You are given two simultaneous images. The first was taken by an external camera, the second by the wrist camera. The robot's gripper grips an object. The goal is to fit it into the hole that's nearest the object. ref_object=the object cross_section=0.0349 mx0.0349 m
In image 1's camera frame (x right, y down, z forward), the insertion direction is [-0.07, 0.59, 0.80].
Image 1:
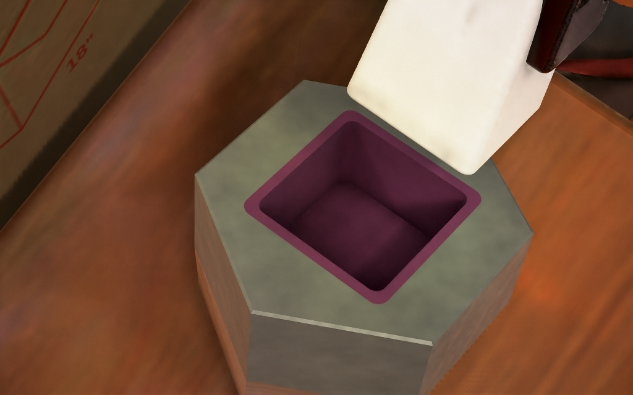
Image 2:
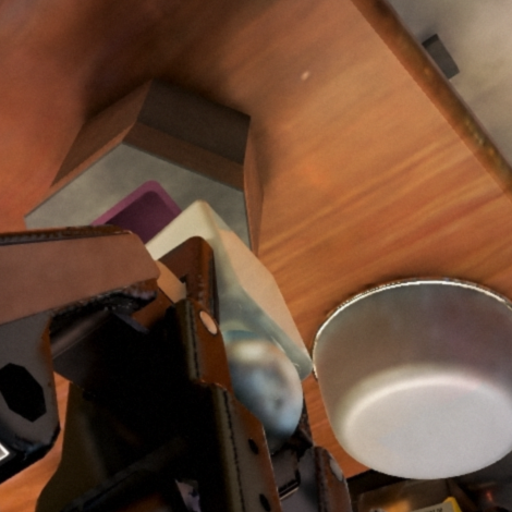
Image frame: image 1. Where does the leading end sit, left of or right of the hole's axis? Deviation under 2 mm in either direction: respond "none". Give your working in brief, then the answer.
Leading end at (443, 100), hole at (363, 202)
Gap along the axis ≈ 26.0 mm
Pushed straight in, it lands at (427, 169)
Its miss has a component of 55.9 px right
Scale that way ≈ 4.13 px/mm
Offset = 55.9 / 4.13 = 13.5 mm
=> Right
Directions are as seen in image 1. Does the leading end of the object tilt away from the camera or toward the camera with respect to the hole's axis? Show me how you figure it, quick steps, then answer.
Leading end at (443, 100)
20 mm back along its center line: (471, 36)
If it were straight, that would be at (457, 41)
The difference has a component of 8.4 px away from the camera
At about 3.3 px/mm, that's 8.4 / 3.3 = 2.5 mm
Its back end leans asin(2.5 / 20) = 7° that way, so its leading end points toward the camera
=> Toward
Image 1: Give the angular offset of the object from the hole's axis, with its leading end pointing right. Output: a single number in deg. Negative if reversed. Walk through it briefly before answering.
Leading end at (443, 100)
20 mm back along its center line: (471, 36)
If it were straight, that would be at (457, 41)
The difference has a component of 13.2 px right
At about 4.6 px/mm, that's 13.2 / 4.6 = 2.9 mm
Its back end leans asin(2.9 / 20) = 8° that way, so its leading end points left
=> -8
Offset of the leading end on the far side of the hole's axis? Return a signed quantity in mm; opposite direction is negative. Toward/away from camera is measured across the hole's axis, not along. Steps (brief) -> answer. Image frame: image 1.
Image 1: leading end at (443, 100), hole at (363, 202)
Image 2: leading end at (194, 276), hole at (145, 263)
Let g be the gap along the axis, d the offset away from image 1's camera, and s the offset to the right in image 1
s ≈ 13.5 mm
In image 1 it looks 26.1 mm out along the axis: 0.6 g + 0.8 d - 0.03 s = 26.1
In image 2 it looks -0.5 mm out along the axis: 0.41 g - 0.91 d + 0.09 s = -0.5
Solving: g = 26.0 mm, d = 13.6 mm
=> 13.6
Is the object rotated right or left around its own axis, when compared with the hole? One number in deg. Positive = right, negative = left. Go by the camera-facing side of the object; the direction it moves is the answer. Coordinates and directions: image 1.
2
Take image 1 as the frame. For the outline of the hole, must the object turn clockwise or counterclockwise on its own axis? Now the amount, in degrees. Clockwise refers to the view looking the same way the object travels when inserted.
Clockwise, 2 degrees
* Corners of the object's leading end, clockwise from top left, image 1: (341, 94), (421, 28), (541, 107), (468, 181)
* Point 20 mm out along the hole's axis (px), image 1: (372, 150)
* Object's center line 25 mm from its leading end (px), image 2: (206, 311)
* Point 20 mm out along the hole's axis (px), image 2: (136, 289)
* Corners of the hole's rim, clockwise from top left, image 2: (64, 253), (152, 187), (223, 272), (138, 332)
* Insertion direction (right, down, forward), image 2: [-0.04, -0.36, 0.93]
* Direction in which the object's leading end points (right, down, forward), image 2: [-0.23, -0.30, 0.93]
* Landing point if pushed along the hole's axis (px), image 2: (199, 244)
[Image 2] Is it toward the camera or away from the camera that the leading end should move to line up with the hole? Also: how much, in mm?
Away, 10.9 mm
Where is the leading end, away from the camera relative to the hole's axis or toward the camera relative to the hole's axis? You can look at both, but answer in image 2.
Toward
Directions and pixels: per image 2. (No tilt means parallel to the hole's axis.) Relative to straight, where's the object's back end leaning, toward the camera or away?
It's leaning toward the camera.
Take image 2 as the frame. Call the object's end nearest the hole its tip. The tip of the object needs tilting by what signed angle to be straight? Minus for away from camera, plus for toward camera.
+6°
